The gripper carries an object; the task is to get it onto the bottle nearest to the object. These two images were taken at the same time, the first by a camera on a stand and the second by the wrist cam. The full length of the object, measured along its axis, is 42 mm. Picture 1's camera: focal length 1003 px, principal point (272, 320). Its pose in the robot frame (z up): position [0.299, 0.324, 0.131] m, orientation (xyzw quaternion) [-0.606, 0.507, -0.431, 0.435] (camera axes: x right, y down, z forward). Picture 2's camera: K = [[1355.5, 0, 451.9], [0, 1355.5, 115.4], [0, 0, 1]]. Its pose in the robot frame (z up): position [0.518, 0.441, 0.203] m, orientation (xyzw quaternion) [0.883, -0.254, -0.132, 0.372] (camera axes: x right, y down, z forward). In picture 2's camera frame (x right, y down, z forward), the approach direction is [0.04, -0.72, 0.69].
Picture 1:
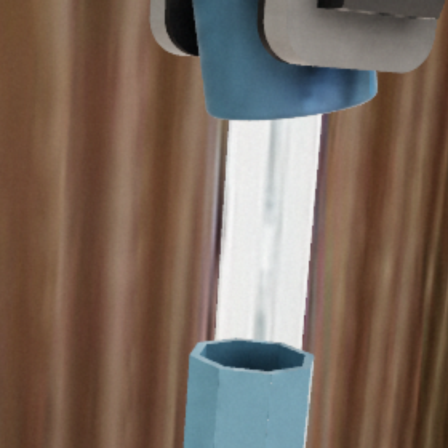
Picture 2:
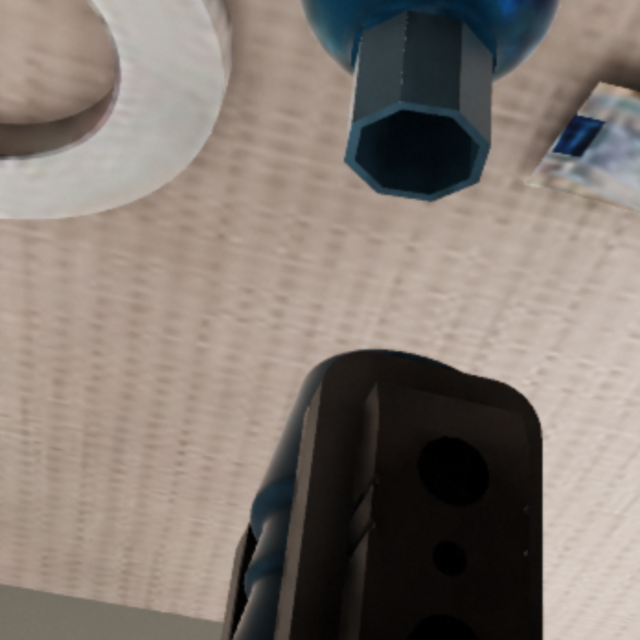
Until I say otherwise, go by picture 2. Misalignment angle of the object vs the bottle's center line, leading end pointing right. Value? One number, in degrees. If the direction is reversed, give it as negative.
+11.6

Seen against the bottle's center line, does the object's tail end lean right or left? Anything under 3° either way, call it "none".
left

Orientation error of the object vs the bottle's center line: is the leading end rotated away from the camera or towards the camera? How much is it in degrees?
away, 3.9°

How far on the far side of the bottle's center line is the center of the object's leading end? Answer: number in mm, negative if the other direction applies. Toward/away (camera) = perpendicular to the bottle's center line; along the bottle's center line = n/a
+2.2

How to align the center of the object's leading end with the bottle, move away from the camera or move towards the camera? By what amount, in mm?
towards, 2.2 mm

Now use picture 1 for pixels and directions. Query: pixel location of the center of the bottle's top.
(252, 354)

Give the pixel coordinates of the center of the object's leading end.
(291, 105)

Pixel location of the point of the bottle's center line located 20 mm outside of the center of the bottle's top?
(263, 220)

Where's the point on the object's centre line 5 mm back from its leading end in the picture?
(288, 68)

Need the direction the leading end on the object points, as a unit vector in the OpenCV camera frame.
[0.11, 0.93, 0.34]

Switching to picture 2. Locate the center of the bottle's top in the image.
(415, 154)

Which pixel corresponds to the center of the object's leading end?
(407, 415)

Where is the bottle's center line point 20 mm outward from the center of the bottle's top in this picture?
(405, 281)

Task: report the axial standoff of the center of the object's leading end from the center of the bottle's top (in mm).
36.4 mm

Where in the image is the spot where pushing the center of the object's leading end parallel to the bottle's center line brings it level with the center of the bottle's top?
(426, 166)

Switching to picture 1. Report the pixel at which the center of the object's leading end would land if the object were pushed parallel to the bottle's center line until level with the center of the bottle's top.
(270, 356)

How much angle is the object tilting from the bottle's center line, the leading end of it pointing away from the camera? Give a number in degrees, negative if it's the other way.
+5.9
